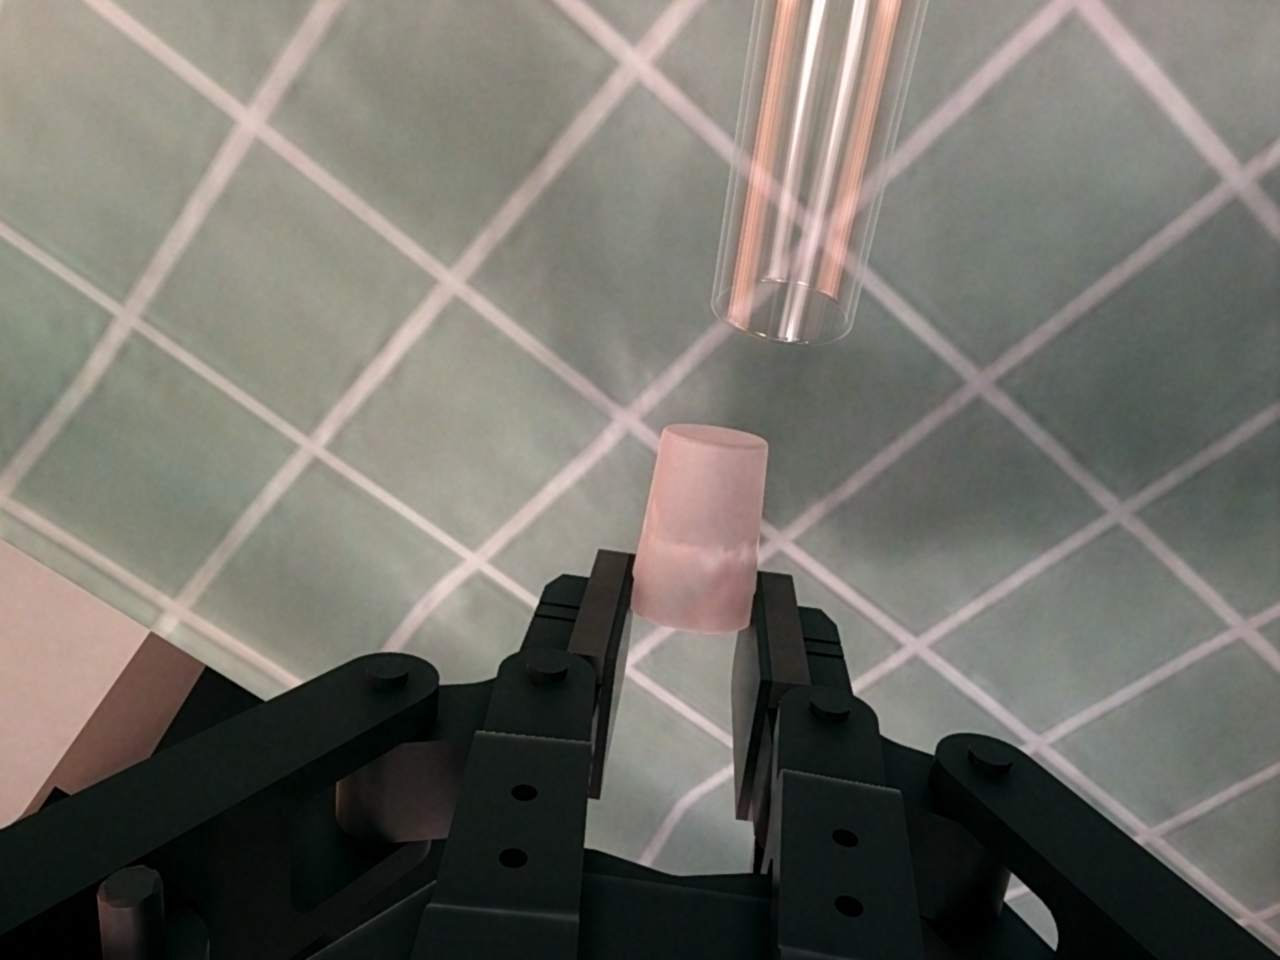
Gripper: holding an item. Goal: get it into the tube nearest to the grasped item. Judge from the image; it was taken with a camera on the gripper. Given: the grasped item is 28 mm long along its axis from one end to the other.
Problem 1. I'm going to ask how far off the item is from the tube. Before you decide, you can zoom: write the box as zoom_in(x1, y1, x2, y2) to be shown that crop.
zoom_in(440, 160, 980, 700)
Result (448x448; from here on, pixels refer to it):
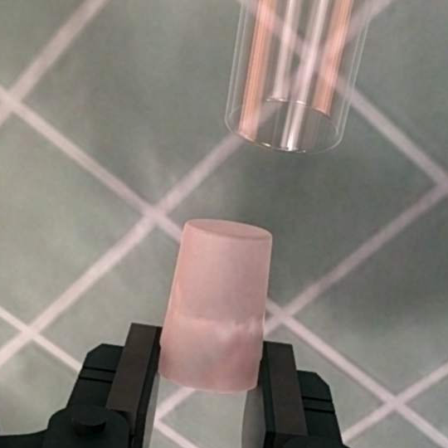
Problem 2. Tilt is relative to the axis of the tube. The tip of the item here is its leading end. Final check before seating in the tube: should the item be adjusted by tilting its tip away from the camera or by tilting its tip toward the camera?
It should be adjusted by tilting its tip 23° toward the camera.
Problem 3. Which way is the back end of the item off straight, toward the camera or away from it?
Toward the camera, by 23°.
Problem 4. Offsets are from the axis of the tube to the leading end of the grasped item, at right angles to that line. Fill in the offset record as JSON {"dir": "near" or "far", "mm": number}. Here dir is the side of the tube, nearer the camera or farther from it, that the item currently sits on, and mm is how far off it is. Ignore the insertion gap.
{"dir": "near", "mm": 2.5}
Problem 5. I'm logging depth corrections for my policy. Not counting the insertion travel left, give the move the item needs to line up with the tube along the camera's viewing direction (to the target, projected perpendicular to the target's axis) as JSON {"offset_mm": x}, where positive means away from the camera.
{"offset_mm": 2.5}
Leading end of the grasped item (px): (229, 227)
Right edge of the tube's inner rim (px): (337, 135)
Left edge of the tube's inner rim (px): (229, 118)
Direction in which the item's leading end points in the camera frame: [0.13, -0.97, -0.21]
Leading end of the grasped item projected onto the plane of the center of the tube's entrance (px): (245, 127)
